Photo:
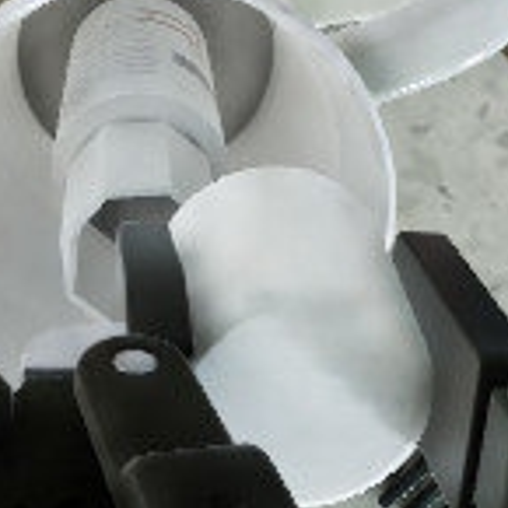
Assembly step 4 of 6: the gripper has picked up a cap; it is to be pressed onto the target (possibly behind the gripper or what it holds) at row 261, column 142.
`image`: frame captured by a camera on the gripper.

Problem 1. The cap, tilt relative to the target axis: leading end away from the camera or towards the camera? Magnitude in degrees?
3° towards
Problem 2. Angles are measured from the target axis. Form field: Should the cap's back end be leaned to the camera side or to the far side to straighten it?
The back end should be leaned 3° to the camera side.
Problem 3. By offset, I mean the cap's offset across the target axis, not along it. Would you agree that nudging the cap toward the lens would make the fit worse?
Yes
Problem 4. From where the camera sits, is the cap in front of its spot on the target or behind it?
in front
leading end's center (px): [268, 266]
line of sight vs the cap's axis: 30°
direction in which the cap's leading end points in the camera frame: [-0.04, -0.34, 0.94]
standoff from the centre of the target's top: 2.3 cm
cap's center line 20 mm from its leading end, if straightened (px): [285, 334]
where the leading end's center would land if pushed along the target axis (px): [252, 204]
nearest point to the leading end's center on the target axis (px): [144, 329]
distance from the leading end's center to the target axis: 2.1 cm
